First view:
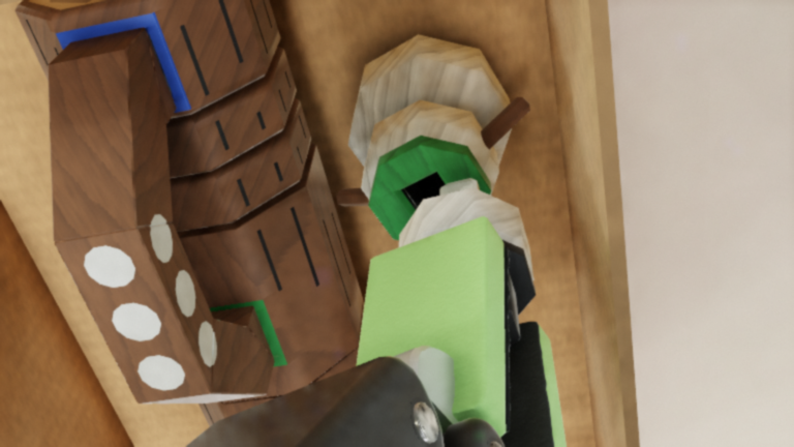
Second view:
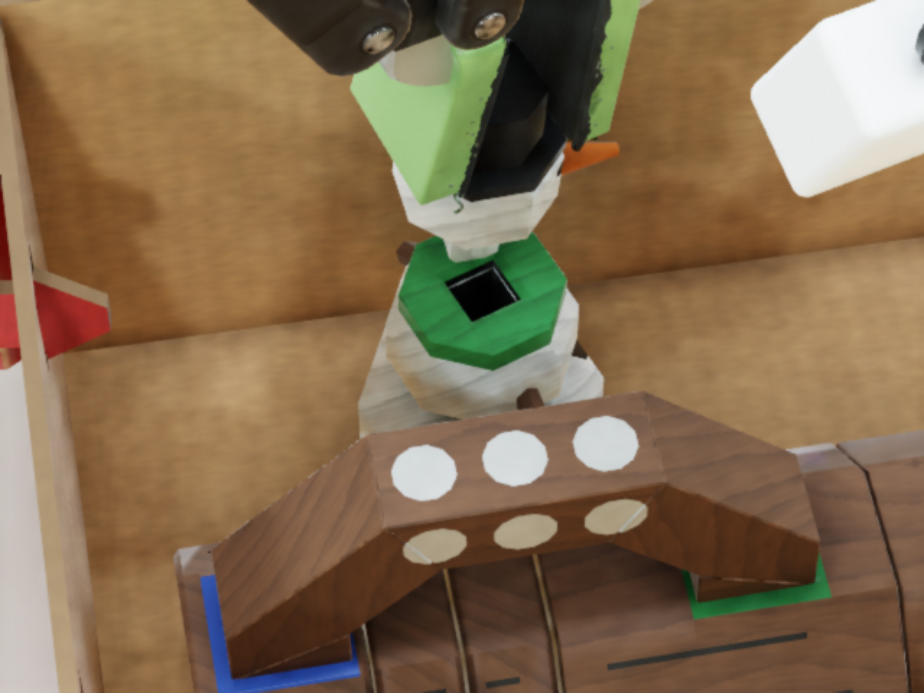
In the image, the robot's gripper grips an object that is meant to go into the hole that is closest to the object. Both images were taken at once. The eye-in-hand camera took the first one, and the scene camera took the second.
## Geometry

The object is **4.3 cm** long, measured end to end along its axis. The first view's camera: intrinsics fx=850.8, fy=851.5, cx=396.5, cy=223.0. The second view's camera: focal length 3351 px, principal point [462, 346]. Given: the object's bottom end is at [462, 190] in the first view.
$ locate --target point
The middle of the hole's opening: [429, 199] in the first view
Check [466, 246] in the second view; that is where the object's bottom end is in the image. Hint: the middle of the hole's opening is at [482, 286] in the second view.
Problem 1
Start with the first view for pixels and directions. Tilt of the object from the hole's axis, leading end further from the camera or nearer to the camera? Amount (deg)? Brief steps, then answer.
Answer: If it were straight, the object would be seen about 31° from end-on
It's seen about 36° from end-on
Its back end leans 36 - 31 = 5° further from the camera, so its leading end points nearer to the camera
Answer: 5 degrees nearer

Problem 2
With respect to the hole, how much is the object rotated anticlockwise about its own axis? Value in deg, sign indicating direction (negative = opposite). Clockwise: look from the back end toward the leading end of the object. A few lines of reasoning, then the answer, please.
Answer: Across its leading end, its midline runs from [447, 193] to [477, 186]
Matched to the hole, that would run from [448, 196] to [476, 183]
So it's rolled about 14° clockwise
Answer: -14

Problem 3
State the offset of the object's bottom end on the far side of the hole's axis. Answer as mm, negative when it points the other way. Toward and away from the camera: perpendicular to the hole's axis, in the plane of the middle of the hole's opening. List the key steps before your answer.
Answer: The first view: leading end at [462, 190], hole at [429, 199]
The second view: leading end at [466, 246], hole at [482, 286]
Let g be the gap along the axis, d the offset away from the first view's camera, and s the offset to the right in the first view
s ≈ 7.2 mm
In the first view it looks -2.0 mm out along the axis: 0.53 g + 0.85 d - 0.03 s = -2.0
In the second view it looks -2.7 mm across the axis (right is positive): 1.0 d - 0.02 s = -2.7
Solving: g = 0.7 mm, d = -2.6 mm
Answer: -2.6

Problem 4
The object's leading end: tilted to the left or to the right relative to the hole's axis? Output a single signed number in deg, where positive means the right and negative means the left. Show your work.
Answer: Leading end at [462, 190]
10 mm back along its center line: [463, 218]
If it were straight, that would be at [463, 215]
The difference has a component of 0.1 px to the left
At about 4.9 px/mm, that's 0.1 / 4.9 = 0.0 mm
Its back end leans asin(0.0 / 10) = 0° that way
Answer: 0

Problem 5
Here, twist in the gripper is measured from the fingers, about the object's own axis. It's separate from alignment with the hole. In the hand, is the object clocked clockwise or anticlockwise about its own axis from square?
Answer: Clockwise

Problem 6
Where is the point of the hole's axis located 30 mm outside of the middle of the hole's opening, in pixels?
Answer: [428, 284]

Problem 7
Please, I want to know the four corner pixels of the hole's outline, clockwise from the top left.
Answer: [396, 191], [437, 170], [461, 206], [421, 226]

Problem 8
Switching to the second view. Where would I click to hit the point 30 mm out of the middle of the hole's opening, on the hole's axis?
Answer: [483, 171]

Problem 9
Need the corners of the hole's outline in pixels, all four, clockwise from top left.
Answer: [438, 276], [494, 250], [527, 296], [470, 322]

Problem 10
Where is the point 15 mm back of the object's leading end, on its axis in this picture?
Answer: [473, 190]

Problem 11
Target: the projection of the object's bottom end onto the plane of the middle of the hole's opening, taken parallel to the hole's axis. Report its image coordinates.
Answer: [466, 249]

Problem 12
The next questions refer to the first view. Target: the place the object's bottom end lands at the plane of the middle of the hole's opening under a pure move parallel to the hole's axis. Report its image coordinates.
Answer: [462, 188]
